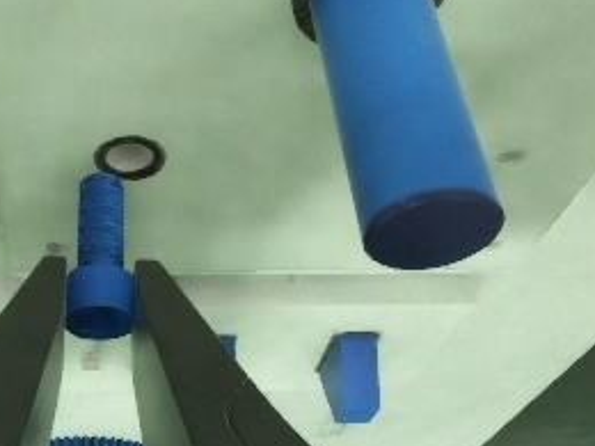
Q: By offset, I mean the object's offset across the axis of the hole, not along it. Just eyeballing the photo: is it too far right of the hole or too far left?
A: It's too far left.
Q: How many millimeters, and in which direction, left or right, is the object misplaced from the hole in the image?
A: 5 mm, left
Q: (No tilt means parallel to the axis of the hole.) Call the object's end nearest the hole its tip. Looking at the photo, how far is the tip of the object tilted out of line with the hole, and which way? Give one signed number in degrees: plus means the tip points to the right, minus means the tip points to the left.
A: 2°
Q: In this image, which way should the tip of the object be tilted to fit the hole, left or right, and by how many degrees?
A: Left, 2 degrees
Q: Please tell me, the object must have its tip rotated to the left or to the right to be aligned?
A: To the left.
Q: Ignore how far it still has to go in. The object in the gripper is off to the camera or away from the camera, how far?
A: Away from the camera, 4 mm.
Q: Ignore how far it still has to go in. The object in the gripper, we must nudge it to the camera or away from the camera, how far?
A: To the camera, 4 mm.
